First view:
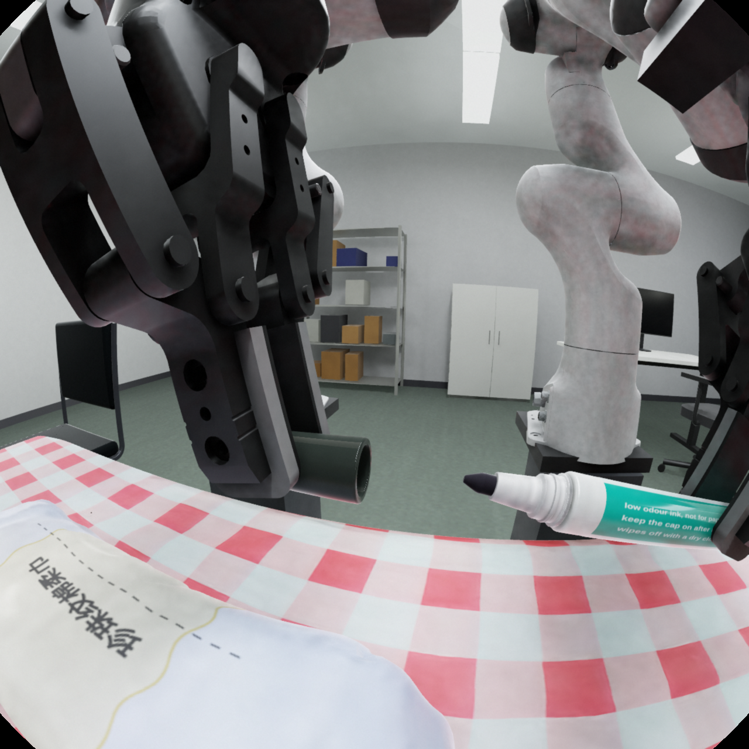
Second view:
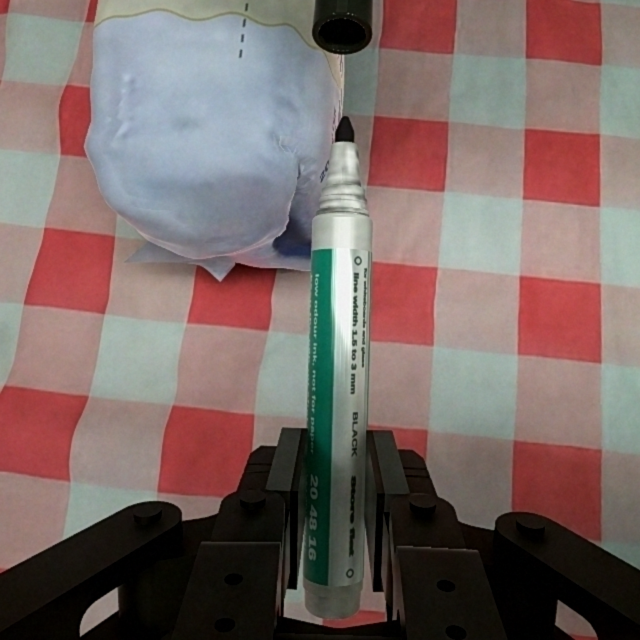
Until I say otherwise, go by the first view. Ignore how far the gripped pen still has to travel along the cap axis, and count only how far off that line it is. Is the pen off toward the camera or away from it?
away

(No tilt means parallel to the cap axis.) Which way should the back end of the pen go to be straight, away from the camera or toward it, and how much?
Toward the camera, 7 degrees.

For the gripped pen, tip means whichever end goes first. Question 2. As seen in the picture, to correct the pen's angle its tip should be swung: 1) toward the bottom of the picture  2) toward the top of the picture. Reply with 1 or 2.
1

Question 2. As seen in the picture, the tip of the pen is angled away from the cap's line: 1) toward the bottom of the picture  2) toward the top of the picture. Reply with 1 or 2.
2

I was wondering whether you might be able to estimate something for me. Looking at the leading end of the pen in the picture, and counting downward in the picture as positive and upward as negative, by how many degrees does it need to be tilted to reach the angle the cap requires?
+10°
